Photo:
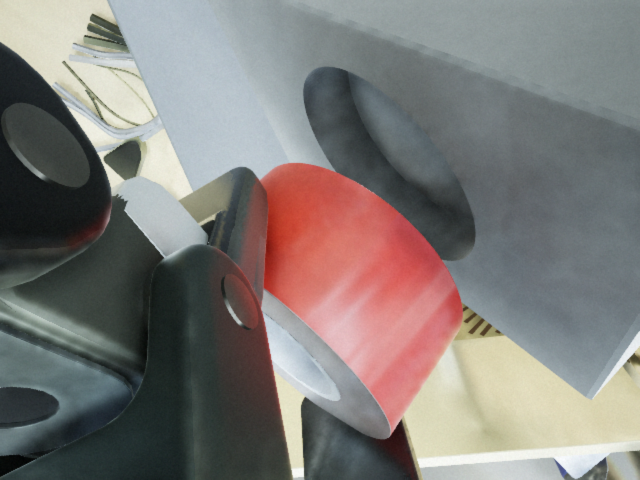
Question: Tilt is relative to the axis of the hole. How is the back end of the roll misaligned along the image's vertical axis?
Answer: Tilted down

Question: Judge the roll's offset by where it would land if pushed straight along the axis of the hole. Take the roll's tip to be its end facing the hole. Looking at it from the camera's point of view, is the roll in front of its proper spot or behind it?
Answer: front

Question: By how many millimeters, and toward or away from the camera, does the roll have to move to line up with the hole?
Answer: 2 mm away from the camera.

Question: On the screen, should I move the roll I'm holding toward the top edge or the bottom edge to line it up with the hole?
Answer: top

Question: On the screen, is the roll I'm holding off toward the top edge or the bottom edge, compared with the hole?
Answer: bottom

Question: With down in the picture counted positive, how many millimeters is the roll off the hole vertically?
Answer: 11 mm

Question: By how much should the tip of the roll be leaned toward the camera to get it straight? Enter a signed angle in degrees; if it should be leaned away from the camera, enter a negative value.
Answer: 14°

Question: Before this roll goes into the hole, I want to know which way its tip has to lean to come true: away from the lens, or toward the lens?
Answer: Toward the lens
